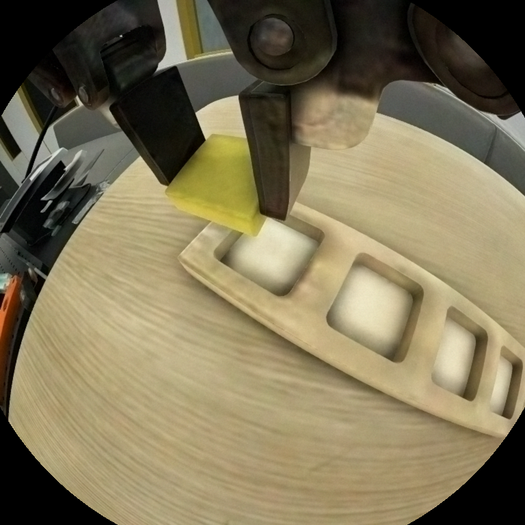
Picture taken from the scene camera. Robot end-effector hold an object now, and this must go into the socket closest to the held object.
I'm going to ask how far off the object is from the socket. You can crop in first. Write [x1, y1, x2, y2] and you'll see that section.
[80, 100, 310, 330]
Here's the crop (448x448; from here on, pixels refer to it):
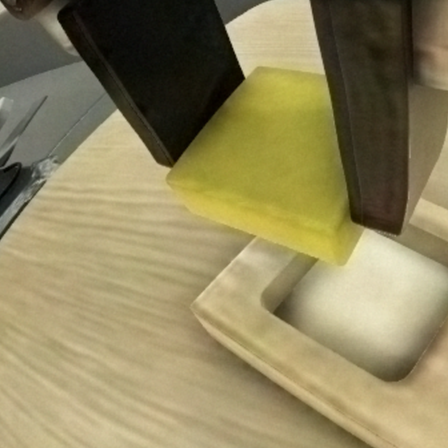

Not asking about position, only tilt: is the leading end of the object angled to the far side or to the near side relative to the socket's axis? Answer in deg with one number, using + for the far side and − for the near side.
11

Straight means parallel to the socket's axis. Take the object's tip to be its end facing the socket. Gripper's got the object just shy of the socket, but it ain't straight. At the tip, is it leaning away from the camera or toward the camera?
Away

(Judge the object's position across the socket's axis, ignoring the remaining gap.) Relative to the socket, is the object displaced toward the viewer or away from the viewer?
Away from the viewer

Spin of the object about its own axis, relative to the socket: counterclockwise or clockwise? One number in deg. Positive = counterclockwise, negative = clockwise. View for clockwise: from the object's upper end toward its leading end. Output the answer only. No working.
8

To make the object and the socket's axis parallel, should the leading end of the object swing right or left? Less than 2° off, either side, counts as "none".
Left
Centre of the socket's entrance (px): (371, 277)
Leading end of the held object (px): (301, 171)
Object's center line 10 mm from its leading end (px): (287, 132)
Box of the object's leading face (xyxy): [189, 103, 417, 271]
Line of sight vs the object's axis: 42°
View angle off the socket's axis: 35°
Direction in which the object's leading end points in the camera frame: [0.11, 0.32, 0.94]
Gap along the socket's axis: 23.7 mm
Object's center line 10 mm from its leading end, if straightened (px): (292, 124)
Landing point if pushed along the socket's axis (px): (318, 253)
